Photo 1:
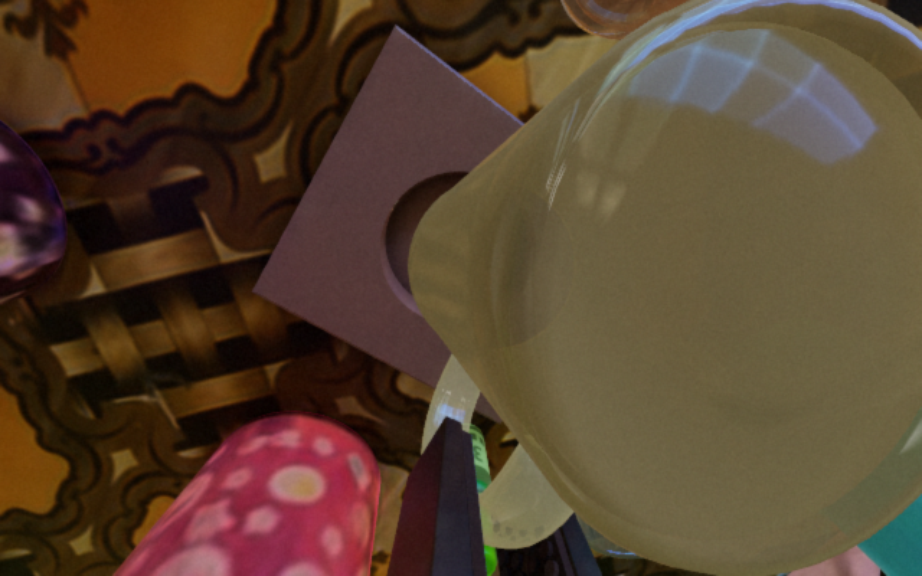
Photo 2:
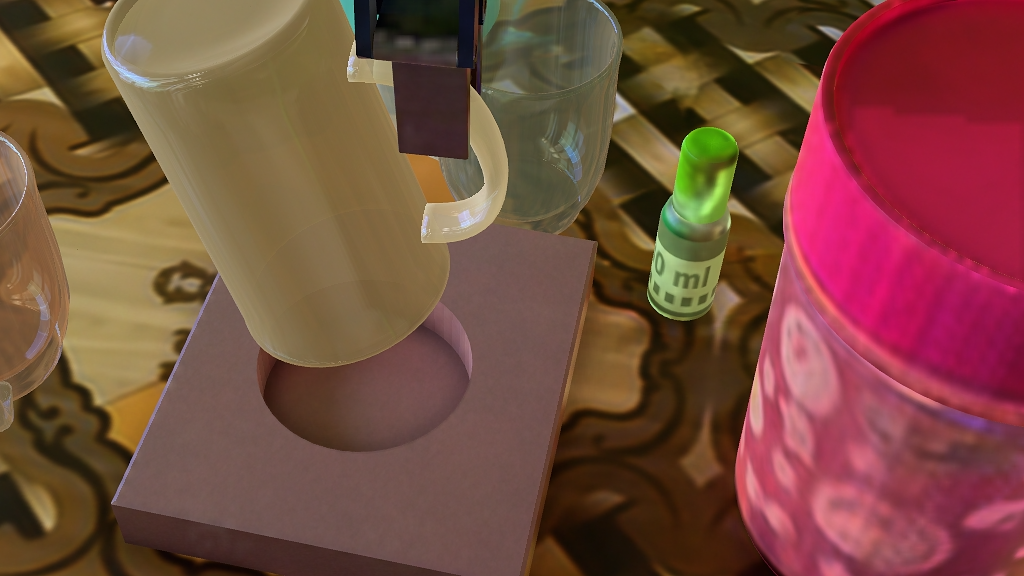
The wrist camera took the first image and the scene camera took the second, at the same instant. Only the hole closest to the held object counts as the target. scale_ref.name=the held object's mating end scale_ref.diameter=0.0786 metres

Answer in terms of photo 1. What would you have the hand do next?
Swing the held object's rear end 7° left and 13° toward the bottom of the picture, pivoting on its leading end. Move the held object 15 mm left. Then push it straight in.

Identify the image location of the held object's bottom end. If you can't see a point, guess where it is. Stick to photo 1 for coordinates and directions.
[496, 267]

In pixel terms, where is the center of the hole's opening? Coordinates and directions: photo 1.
[458, 253]

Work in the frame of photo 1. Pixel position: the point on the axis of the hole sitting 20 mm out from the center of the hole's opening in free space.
[461, 263]

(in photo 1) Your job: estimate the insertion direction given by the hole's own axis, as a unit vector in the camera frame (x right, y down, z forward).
[-0.06, -0.32, 0.95]

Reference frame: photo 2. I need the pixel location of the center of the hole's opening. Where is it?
[365, 361]

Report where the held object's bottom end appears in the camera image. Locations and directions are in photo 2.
[347, 282]

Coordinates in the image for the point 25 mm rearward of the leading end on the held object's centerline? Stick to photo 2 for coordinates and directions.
[324, 236]

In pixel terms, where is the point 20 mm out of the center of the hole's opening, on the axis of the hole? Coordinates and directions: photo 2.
[362, 328]

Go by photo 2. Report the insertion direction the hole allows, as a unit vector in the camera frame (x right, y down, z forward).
[-0.04, 0.64, 0.76]

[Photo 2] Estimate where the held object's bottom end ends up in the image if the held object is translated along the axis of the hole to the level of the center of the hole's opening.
[351, 331]

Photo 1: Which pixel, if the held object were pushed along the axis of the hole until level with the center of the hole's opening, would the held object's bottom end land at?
[488, 252]
